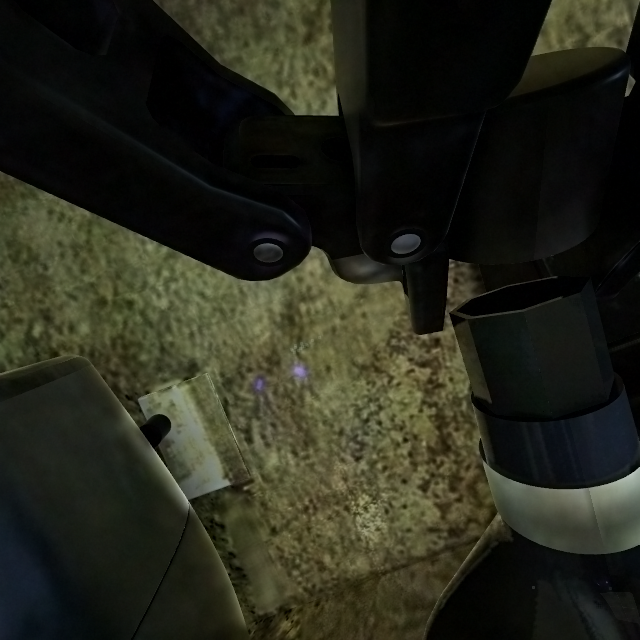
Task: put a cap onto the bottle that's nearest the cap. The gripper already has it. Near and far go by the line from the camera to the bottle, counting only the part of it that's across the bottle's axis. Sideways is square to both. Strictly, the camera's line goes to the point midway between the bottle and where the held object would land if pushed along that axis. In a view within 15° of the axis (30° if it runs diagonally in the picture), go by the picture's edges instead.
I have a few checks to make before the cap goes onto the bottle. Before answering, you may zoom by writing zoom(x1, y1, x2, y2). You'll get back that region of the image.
zoom(340, 30, 640, 330)
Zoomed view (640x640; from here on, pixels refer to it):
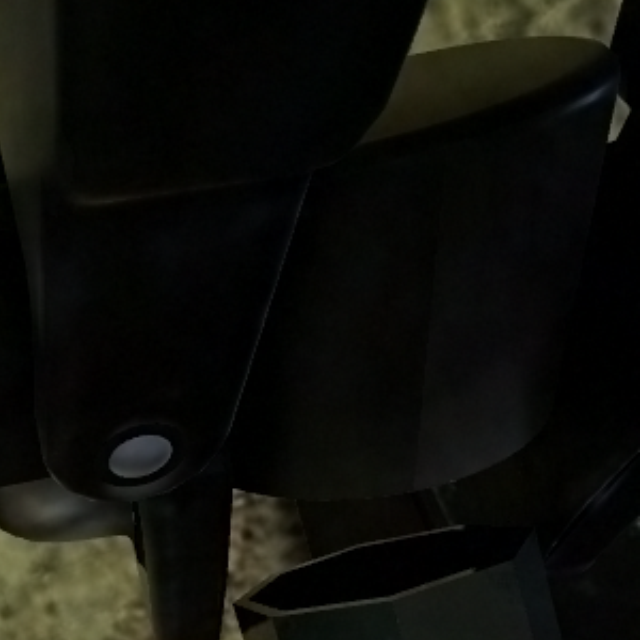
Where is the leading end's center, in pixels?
[344, 410]
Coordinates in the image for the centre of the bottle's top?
[372, 568]
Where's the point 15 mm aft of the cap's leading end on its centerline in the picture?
[348, 248]
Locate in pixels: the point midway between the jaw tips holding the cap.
[326, 549]
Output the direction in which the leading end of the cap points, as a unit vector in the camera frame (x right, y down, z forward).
[0.28, 0.75, 0.60]
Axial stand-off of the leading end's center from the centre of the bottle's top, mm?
15.6 mm
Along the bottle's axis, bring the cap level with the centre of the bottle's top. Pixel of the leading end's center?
[385, 562]
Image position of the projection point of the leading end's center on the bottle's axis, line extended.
[329, 415]
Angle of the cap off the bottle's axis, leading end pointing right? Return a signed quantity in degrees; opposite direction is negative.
-13.3
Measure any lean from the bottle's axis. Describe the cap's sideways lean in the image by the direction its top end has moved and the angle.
Right, 13.3°
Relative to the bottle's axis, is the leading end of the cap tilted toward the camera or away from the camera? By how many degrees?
25.9° away
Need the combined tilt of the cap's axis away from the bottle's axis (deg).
28.9
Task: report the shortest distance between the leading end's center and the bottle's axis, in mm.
1.7
